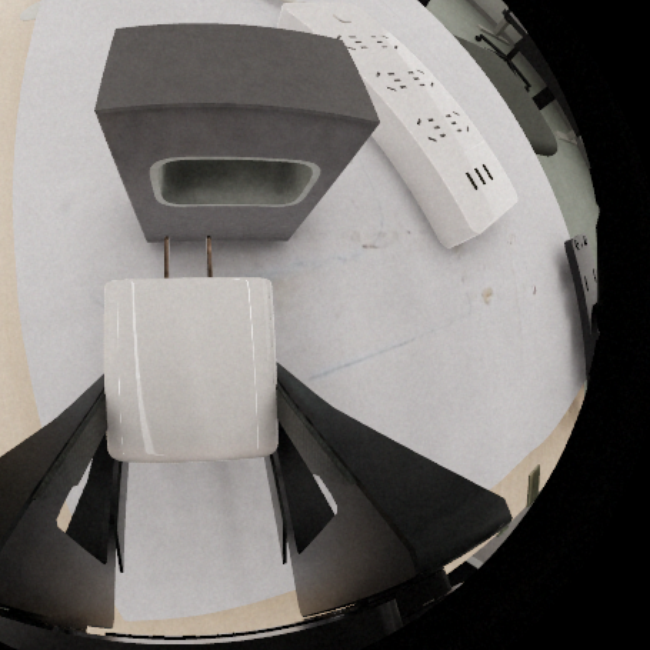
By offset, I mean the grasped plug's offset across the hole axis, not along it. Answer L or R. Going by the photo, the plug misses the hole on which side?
L
